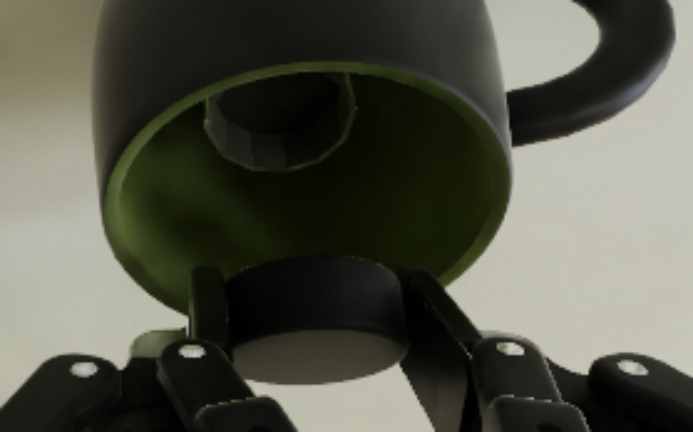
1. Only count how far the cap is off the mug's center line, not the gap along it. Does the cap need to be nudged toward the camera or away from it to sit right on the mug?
Toward it
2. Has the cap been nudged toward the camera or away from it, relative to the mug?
Away from it
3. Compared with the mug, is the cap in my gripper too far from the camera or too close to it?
It's too far from the camera.
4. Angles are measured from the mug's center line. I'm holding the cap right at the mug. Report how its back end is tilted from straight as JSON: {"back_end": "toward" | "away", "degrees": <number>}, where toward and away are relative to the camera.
{"back_end": "away", "degrees": 13}
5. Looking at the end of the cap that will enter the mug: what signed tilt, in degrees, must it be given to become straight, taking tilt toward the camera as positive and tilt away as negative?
-13°
